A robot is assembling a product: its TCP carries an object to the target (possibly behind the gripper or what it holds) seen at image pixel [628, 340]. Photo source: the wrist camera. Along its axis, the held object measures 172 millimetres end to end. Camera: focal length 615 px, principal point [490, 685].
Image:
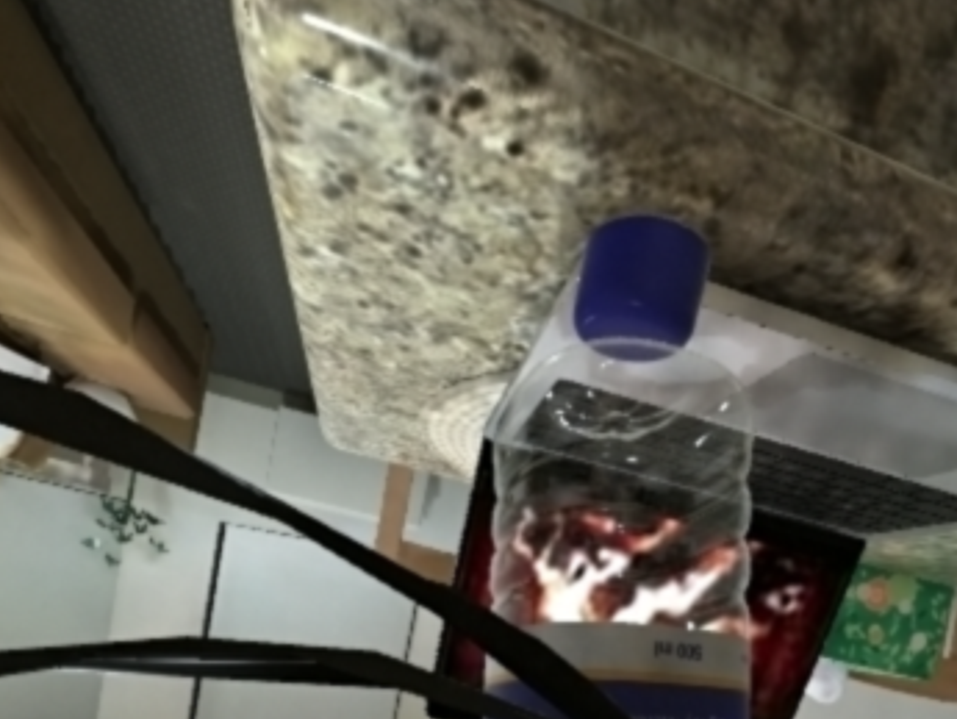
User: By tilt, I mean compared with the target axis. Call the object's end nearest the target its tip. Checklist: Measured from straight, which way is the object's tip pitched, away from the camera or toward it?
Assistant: The tip is pitched 9° away from the camera.

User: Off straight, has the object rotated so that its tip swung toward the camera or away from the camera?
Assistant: Away from the camera

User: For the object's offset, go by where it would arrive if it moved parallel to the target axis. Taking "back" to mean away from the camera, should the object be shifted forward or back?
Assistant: forward

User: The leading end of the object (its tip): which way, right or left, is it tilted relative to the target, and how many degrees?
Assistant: Left, 10°

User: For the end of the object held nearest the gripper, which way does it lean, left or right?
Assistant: right
